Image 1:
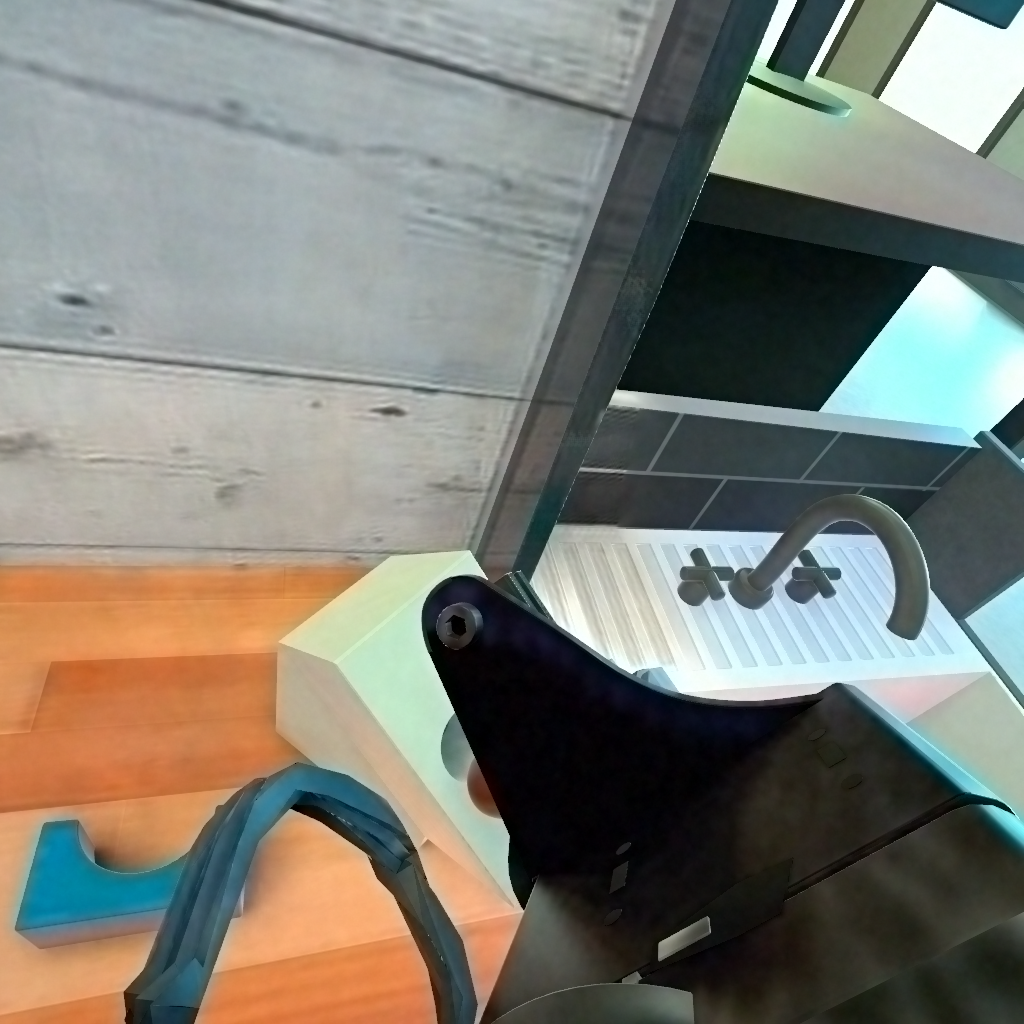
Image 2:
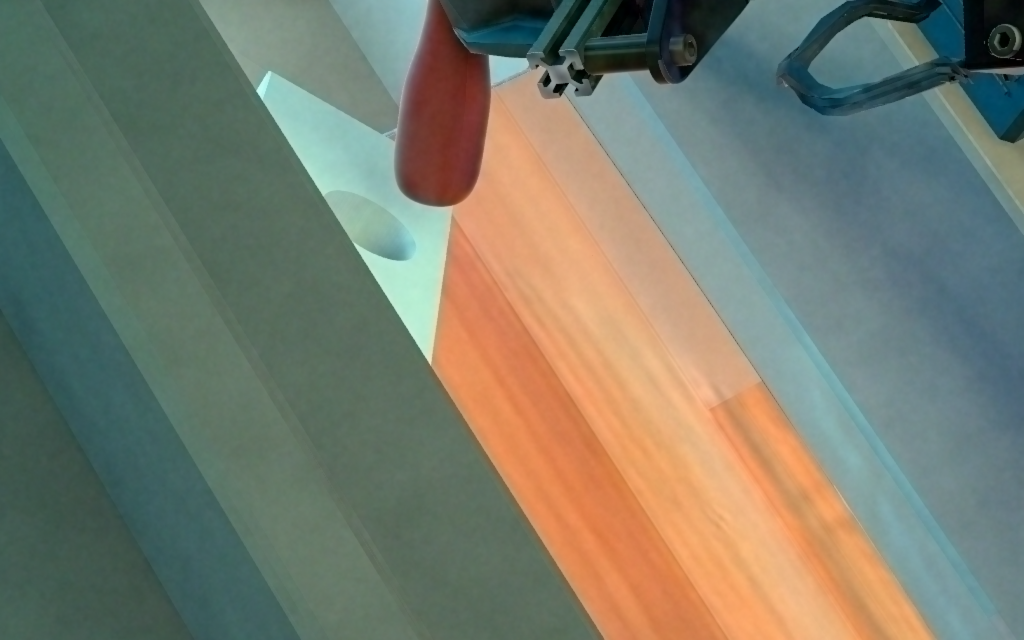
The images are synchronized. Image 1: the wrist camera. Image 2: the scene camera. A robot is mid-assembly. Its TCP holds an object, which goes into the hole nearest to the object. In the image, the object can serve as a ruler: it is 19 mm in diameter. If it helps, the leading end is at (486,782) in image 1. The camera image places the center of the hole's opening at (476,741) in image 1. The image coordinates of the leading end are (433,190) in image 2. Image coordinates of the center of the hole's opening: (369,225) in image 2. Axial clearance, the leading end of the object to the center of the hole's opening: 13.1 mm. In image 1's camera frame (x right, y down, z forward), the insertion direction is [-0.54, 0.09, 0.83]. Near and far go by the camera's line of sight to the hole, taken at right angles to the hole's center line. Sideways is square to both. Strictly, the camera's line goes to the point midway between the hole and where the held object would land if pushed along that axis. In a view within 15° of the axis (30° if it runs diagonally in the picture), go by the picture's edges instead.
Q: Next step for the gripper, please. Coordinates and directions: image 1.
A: Swing the object's tail end 23 deg down in the image and 6 deg toward the camera, pivoting on its leading end. Shift the object 8.6 mm up in the image. Then guide it straight in.
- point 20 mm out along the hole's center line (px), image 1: (513,758)
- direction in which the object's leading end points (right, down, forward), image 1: [-0.73, 0.36, 0.59]
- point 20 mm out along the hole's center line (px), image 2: (416,153)
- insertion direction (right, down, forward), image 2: [-0.52, 0.75, 0.42]
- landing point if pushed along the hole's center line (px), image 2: (402,236)
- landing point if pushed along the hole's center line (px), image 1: (462,769)
